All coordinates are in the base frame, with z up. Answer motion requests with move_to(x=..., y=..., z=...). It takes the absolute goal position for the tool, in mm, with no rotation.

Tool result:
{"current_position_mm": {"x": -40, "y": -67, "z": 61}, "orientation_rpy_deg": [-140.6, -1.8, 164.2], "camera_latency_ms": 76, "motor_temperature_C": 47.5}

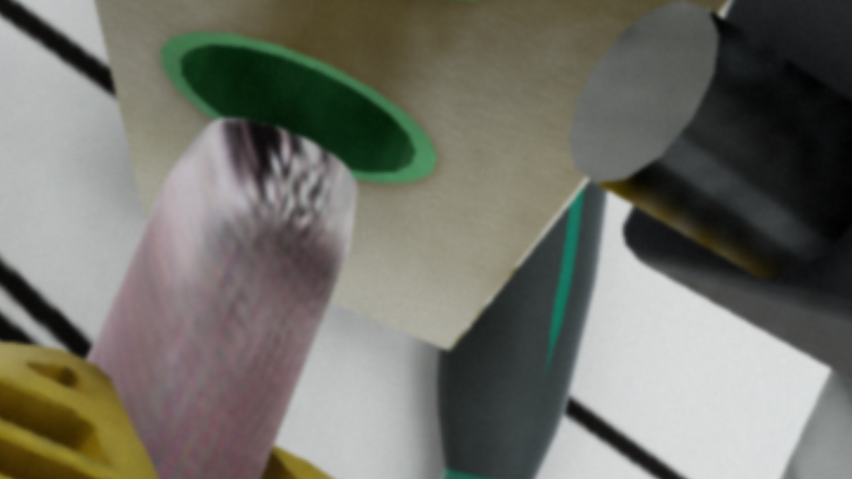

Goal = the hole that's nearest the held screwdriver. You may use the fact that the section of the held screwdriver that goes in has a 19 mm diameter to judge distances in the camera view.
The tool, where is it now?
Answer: {"x": -40, "y": -67, "z": 61}

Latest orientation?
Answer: [-140.6, -1.8, 164.2]
